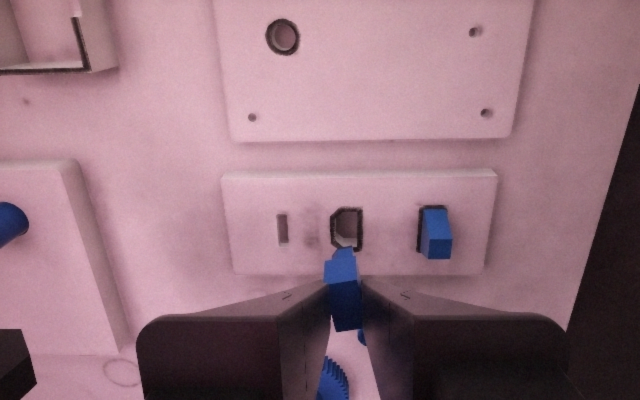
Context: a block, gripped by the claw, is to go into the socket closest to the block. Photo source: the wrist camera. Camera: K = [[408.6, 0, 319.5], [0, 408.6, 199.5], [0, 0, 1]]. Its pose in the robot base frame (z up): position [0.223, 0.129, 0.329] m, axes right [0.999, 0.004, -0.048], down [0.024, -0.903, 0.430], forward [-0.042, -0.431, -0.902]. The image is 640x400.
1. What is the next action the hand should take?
Roll the block 10.5° clockwise, as seen from its back end. Move the block 0.7 mm right and 3.8 mm toward the camera. Then guide it straight in.
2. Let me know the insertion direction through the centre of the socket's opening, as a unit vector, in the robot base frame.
[0.00, 0.00, -1.00]
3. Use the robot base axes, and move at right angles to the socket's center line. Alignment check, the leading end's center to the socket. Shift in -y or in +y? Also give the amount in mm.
+y, 3.8 mm
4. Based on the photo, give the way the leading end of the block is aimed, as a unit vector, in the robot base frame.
[0.00, -0.02, -1.00]
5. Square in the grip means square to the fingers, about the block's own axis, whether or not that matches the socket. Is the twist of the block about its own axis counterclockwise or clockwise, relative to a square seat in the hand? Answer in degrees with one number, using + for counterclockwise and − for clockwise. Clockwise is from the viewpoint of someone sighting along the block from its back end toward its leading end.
+10.6
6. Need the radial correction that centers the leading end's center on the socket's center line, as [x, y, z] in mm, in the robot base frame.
[0.5, 3.8, 0.0]
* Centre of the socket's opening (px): [346, 230]
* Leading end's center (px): [345, 265]
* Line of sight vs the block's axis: 33.6°
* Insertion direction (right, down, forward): [0.05, -0.43, 0.90]
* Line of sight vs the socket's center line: 29.7°
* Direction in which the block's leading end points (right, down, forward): [0.05, -0.41, 0.91]
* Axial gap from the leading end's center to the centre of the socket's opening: 22.1 mm
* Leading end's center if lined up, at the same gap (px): [347, 257]
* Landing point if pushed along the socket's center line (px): [345, 237]
